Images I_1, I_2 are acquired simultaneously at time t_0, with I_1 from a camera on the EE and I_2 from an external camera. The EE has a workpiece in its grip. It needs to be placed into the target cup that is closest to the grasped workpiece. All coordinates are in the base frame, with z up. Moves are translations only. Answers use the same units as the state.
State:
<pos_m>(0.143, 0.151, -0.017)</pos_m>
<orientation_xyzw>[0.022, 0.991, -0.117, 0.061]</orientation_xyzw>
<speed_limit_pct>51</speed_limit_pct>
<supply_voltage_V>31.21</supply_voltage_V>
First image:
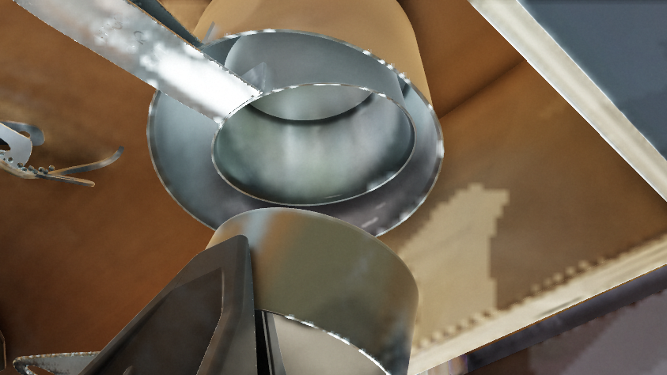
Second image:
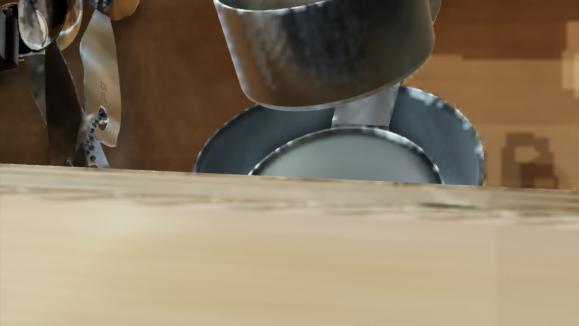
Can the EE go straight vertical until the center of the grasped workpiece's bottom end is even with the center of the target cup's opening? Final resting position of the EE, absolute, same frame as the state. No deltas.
(0.143, 0.151, -0.057)
